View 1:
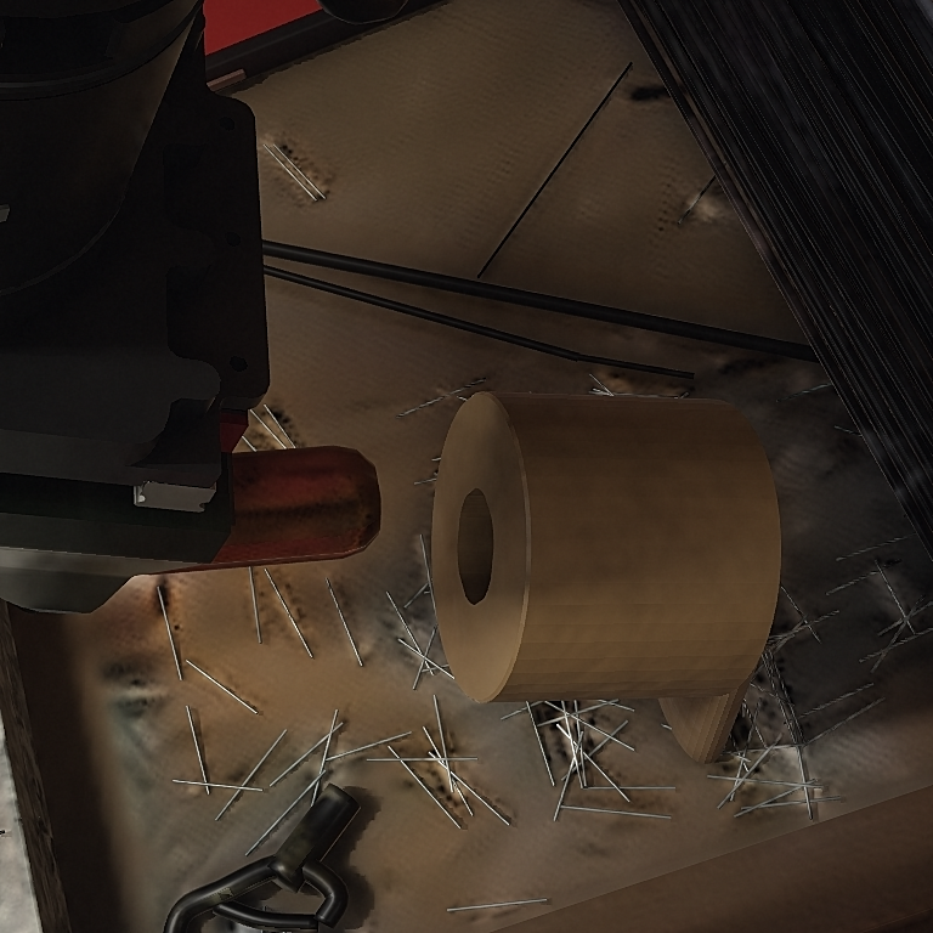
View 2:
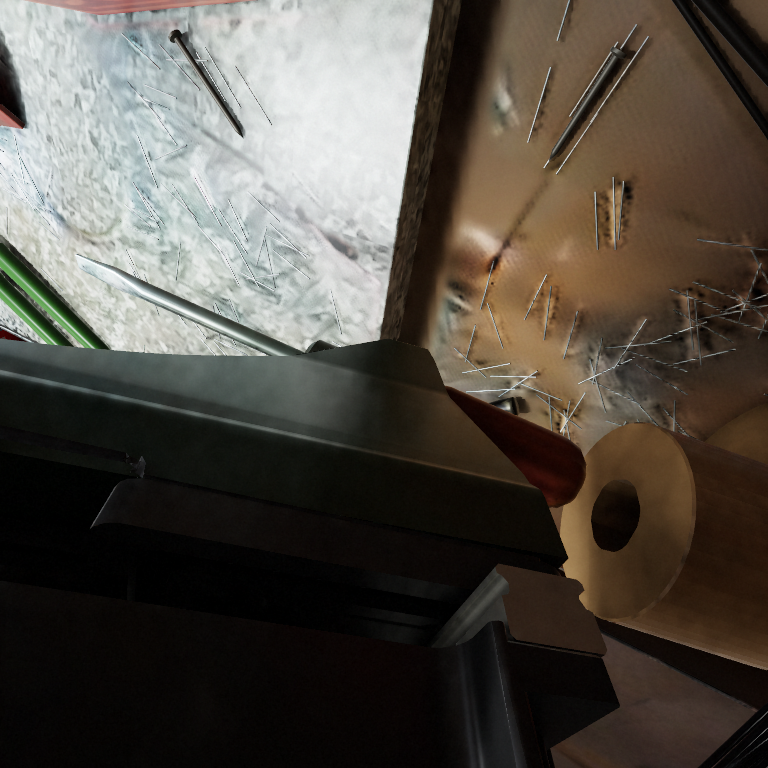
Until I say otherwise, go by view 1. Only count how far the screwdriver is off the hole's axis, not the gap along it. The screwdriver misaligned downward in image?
No
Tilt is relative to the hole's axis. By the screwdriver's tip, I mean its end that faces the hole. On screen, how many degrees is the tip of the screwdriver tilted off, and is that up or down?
5°, up
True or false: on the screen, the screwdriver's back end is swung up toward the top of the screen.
False
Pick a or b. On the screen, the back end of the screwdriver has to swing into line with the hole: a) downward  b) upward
b
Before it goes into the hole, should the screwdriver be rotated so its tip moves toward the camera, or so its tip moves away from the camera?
It should be rotated so its tip moves away from the camera.
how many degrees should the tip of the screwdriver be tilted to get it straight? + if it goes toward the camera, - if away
-9°
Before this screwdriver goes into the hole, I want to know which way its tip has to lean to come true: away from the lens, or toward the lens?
Away from the lens
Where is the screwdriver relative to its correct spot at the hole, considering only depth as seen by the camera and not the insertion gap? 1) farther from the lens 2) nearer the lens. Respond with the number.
1
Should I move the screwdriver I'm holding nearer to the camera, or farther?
I should move it nearer.
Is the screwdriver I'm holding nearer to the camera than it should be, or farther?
It's farther than it should be.
